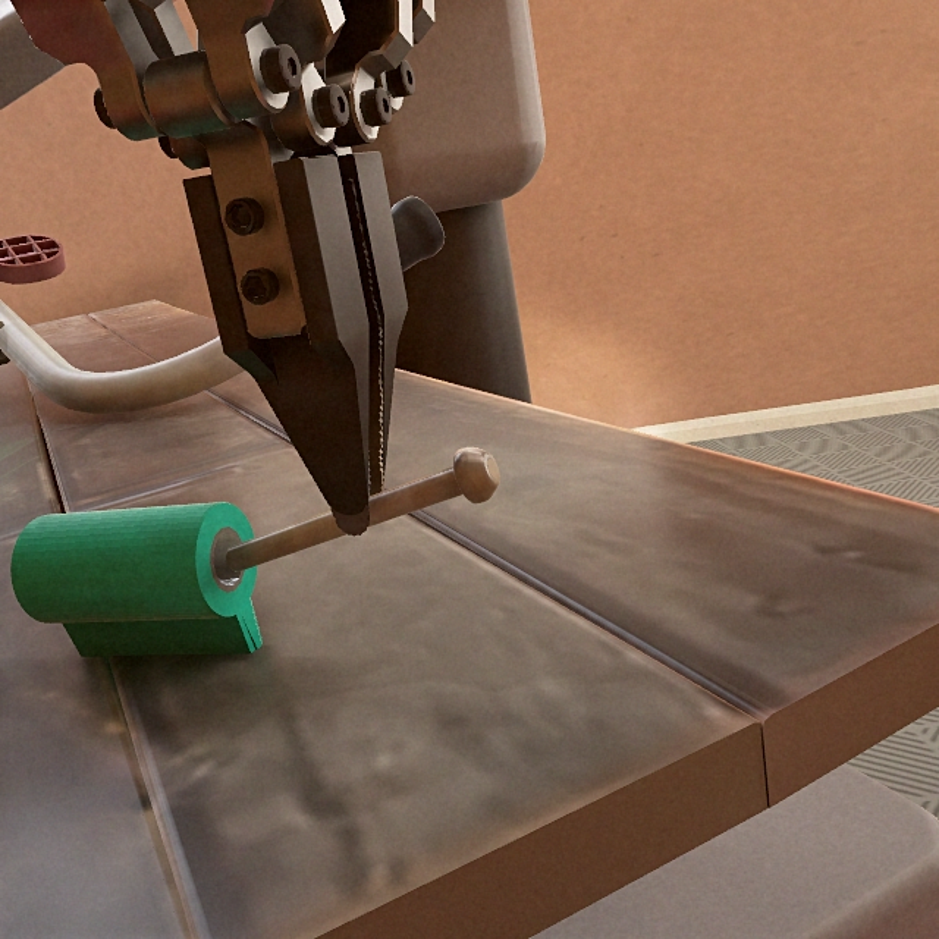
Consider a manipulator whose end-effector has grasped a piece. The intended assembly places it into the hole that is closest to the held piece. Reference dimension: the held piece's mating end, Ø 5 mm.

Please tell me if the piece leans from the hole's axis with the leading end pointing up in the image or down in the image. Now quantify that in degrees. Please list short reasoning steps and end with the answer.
Leading end at (233, 559)
50 mm back along its center line: (469, 476)
If it were straight, that would be at (493, 546)
The difference has a component of 69.7 px up in the image
At about 6.0 px/mm, that's 69.7 / 6.0 = 11.6 mm
Its back end leans asin(11.6 / 50) = 13° that way, so its leading end points down in the image
Answer: down, 13 deg
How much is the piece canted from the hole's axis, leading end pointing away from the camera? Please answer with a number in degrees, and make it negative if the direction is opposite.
7
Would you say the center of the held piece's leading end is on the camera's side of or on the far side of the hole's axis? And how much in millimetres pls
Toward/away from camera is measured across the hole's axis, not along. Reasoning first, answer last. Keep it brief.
Leading end at (233, 559), hole at (228, 559)
Gap along the axis ≈ 1.3 mm
Pushed straight in, it lands at (227, 559)
Its miss has a component of 0.8 px towards the camera
Scale that way ≈ 2.95 px/mm
Offset = 0.8 / 2.95 = 0.3 mm
Answer: camera's side, 0.3 mm
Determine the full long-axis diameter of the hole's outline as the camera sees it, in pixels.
53 px
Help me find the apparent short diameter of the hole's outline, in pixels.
29 px
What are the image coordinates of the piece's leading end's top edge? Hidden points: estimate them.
(230, 546)
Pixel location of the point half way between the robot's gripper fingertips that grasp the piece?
(364, 537)
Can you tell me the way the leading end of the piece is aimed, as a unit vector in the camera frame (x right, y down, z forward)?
[-0.87, 0.31, 0.38]
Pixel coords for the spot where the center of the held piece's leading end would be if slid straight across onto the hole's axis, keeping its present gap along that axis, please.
(234, 559)
